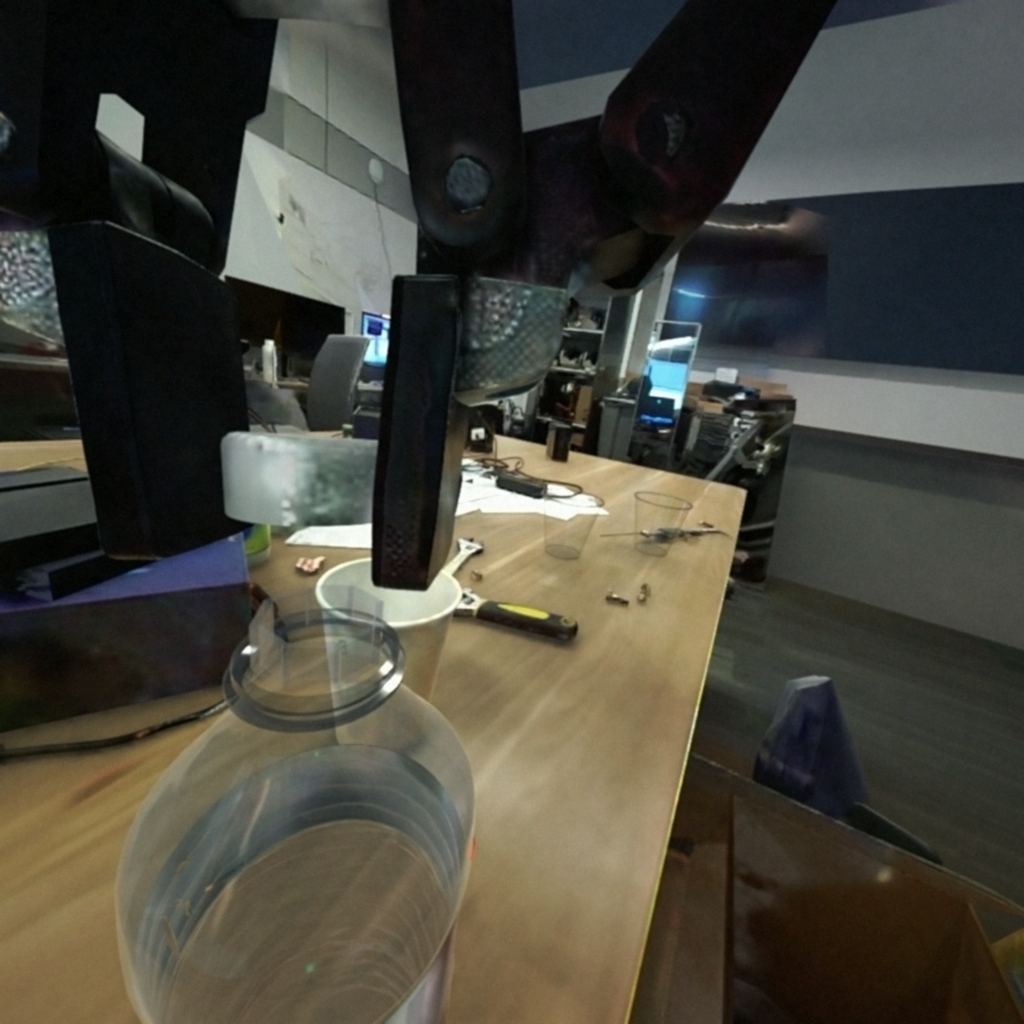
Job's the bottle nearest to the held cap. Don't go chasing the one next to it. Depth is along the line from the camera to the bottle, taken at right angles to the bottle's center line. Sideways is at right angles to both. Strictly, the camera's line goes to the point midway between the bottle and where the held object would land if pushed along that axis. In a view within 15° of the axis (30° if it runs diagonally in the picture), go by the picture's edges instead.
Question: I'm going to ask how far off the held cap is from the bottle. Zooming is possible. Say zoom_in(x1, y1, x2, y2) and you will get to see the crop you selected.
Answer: zoom_in(230, 310, 580, 660)
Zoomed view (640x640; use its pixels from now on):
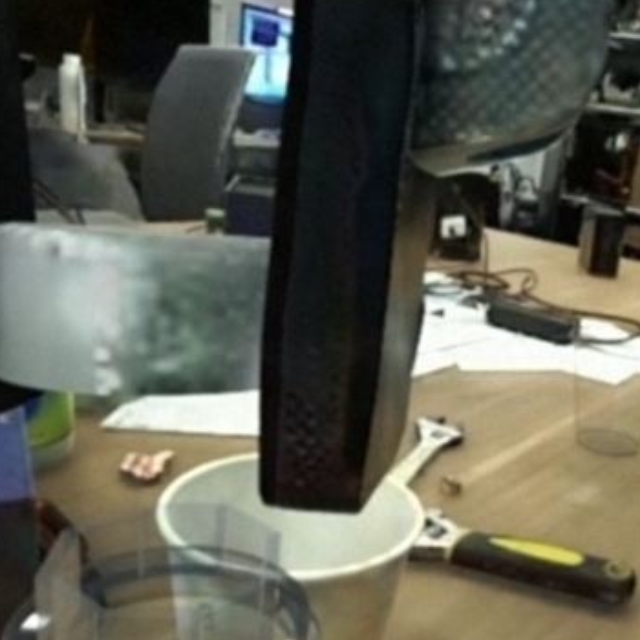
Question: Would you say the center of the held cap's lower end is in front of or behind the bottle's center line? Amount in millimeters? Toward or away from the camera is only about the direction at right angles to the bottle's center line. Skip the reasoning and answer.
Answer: 0 mm
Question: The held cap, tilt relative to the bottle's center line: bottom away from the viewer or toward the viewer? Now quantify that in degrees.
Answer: Toward, 9.0°
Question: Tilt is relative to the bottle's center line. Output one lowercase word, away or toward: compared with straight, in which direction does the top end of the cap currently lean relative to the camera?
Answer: away
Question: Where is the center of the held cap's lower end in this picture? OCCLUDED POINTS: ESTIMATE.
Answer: (168,366)
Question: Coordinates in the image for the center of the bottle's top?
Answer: (168,553)
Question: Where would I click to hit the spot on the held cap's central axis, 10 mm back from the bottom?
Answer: (168,249)
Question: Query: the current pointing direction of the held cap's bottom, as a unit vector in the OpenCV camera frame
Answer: [-0.07, 0.99, 0.15]
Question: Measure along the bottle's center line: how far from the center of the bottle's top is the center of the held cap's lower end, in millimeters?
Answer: 18 mm
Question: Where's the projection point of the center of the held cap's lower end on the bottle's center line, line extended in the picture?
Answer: (171,366)
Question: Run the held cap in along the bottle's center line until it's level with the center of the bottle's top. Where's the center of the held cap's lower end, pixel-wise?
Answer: (164,553)
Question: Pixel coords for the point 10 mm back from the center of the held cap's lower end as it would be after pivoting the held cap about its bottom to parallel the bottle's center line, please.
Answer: (169,251)
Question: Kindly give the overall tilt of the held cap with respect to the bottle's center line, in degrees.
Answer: 9.0°
